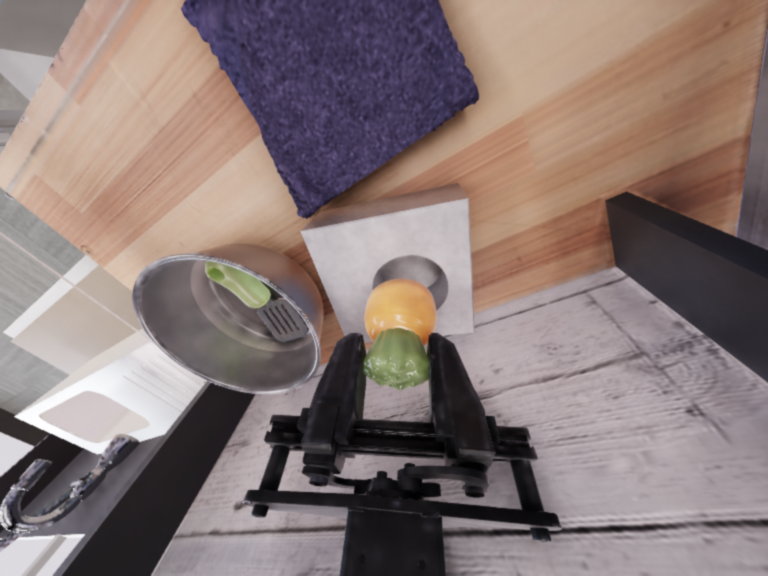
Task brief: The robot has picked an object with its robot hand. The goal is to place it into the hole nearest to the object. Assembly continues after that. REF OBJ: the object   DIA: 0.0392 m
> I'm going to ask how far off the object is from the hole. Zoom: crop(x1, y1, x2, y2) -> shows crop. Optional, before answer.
crop(280, 170, 490, 380)
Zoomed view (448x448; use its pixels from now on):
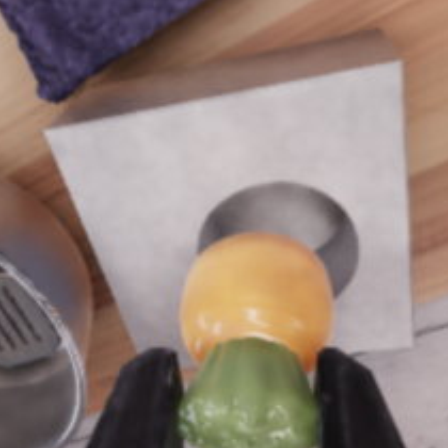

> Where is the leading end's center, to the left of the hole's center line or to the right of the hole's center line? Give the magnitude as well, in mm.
Left, 4 mm

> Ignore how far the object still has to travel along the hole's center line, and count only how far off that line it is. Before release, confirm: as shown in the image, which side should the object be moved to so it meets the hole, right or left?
Right

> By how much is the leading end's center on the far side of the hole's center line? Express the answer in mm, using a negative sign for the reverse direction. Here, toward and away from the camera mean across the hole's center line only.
6

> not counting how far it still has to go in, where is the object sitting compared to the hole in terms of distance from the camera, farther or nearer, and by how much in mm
farther, 6 mm

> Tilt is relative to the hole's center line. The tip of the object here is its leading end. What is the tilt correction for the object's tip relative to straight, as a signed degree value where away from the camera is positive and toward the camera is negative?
+10°

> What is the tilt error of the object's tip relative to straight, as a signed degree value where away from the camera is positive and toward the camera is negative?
-10°

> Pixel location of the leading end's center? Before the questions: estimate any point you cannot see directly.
(258, 278)

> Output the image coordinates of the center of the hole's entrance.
(276, 255)

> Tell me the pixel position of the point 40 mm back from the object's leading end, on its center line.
(251, 411)

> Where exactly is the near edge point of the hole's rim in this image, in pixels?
(281, 181)

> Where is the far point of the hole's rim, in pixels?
(272, 318)

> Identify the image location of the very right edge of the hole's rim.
(360, 259)

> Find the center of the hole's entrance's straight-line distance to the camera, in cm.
14.5 cm

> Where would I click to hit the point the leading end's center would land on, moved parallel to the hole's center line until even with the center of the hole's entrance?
(259, 272)
